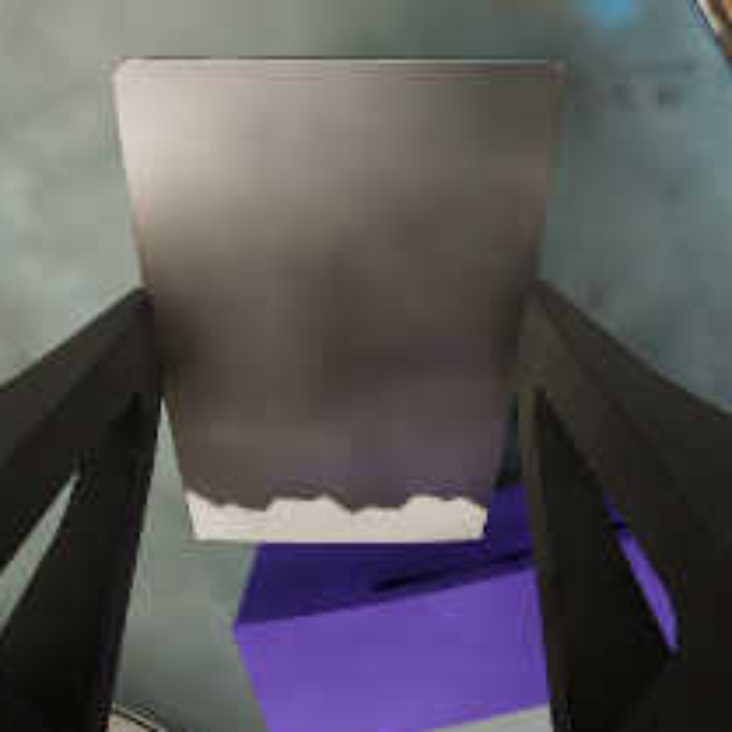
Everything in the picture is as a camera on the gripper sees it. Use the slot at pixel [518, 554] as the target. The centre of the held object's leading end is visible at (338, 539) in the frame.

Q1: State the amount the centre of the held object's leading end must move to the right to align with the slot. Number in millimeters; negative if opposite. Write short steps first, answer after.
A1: Leading end at (338, 539), slot at (518, 554)
Gap along the axis ≈ 9.8 mm
Pushed straight in, it lands at (351, 584)
Its miss has a component of 169.3 px to the left
Scale that way ≈ 5.73 px/mm
Offset = 169.3 / 5.73 = 29.5 mm
So: 29.5

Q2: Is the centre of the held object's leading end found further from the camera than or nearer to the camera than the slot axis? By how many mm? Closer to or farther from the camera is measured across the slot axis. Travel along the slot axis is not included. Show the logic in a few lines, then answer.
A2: Leading end at (338, 539), slot at (518, 554)
Gap along the axis ≈ 9.8 mm
Pushed straight in, it lands at (351, 584)
Its miss has a component of 11.7 px further from the camera
Scale that way ≈ 2.57 px/mm
Offset = 11.7 / 2.57 = 4.6 mm
So: 4.6 mm further

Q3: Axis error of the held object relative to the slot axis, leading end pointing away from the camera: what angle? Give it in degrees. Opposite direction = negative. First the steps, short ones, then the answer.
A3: If it were straight, the held object would be seen about 65° from end-on
It's seen about 32° from end-on
Its back end leans 65 - 32 = 33° nearer to the camera, so its leading end points further from the camera
So: 33

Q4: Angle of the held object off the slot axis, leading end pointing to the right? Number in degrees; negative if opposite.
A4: -11

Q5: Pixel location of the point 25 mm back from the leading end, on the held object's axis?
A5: (338, 457)

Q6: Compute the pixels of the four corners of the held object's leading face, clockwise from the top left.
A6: (196, 530), (480, 531), (481, 540), (195, 539)

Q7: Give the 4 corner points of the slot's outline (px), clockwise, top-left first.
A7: (371, 583), (658, 508), (664, 515), (370, 593)

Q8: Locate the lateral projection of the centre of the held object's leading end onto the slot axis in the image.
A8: (507, 508)
